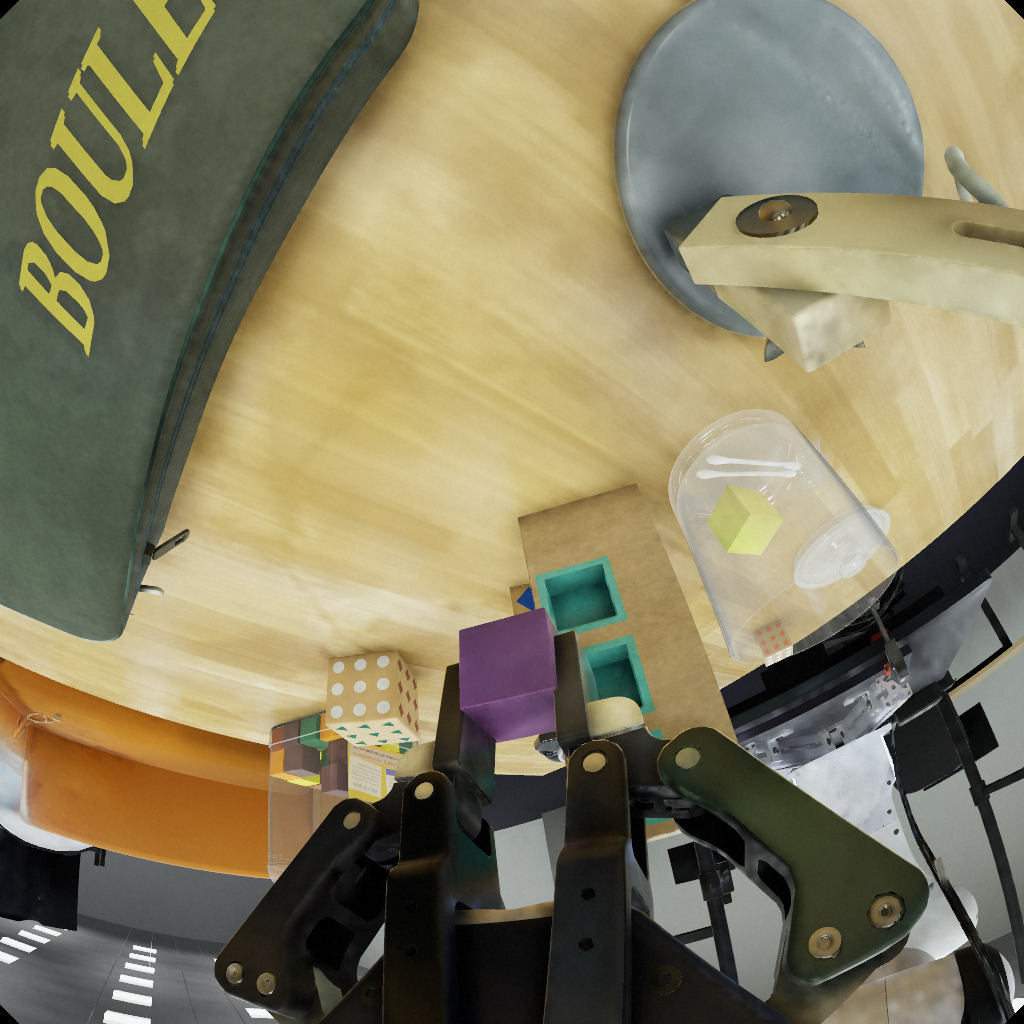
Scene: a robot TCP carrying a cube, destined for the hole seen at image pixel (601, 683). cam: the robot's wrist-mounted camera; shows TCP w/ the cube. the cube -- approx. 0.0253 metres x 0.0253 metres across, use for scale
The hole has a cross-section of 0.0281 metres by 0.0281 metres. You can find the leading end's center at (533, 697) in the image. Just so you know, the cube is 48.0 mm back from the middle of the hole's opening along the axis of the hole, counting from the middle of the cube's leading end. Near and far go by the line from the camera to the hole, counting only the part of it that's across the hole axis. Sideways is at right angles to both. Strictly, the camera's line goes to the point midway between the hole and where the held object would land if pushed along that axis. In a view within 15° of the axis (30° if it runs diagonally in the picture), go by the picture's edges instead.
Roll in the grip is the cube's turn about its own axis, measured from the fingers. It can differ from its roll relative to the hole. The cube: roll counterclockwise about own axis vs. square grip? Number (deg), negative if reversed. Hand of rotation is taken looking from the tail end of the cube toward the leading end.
-1
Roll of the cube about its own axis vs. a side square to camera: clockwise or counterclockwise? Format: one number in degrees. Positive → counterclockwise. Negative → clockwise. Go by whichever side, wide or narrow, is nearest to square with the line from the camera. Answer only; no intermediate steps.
-26
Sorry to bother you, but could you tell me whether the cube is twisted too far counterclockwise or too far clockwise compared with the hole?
Clockwise
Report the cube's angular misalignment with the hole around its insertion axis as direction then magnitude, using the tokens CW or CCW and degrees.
CW 2
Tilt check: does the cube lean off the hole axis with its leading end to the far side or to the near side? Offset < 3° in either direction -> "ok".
near side
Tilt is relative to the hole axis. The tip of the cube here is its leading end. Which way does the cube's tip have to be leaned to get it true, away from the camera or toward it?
Away
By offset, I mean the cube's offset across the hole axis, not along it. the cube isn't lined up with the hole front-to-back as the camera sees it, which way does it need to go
back, away from the camera
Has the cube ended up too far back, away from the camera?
No
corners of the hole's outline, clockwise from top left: (560, 661), (626, 643), (644, 705), (573, 724)
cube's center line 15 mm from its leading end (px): (516, 675)
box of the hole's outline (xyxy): [560, 643, 644, 724]
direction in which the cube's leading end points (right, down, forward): [0.34, 0.70, 0.63]
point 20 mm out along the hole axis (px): (595, 664)
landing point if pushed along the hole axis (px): (561, 736)
